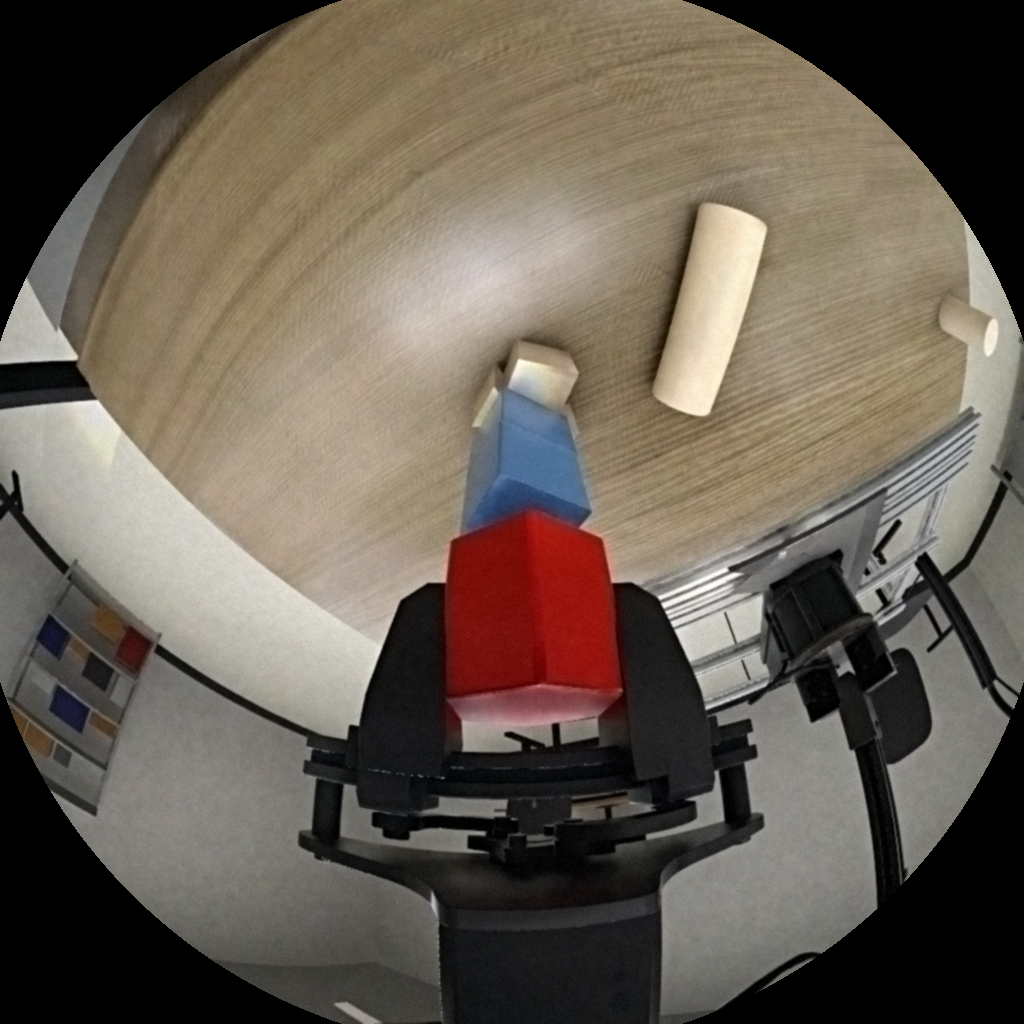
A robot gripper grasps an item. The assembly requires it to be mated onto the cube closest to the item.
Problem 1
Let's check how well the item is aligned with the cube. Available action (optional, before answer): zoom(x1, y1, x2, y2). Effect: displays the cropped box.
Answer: zoom(170, 390, 590, 810)
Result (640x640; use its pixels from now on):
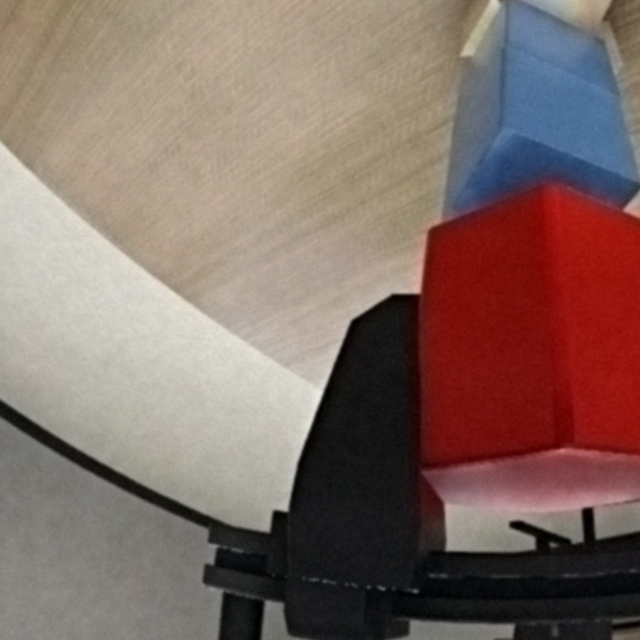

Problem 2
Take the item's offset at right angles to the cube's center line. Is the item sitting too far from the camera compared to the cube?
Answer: Yes

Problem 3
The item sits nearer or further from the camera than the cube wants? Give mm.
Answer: Further, 2 mm.

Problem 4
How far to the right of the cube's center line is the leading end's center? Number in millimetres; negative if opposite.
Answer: 0

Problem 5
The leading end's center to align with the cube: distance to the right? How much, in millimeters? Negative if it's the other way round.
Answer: 0

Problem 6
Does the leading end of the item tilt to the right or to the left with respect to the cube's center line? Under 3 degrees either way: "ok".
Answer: ok

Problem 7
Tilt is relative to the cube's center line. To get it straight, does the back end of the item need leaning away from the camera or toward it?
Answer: Toward the camera

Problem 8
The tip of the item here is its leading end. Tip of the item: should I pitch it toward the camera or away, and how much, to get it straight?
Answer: Away, 7°

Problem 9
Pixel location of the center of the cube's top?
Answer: (538, 211)

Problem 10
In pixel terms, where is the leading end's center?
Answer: (543, 264)

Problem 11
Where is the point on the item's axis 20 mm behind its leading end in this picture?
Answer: (547, 365)

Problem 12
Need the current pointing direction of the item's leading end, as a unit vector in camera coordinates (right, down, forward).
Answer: [-0.01, -0.74, 0.67]

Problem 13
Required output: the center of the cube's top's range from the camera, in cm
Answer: 10.9 cm

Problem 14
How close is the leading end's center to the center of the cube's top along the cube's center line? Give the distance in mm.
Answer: 12 mm

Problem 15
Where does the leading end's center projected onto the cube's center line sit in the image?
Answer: (541, 257)

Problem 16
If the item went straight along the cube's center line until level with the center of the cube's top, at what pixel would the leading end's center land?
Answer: (541, 218)
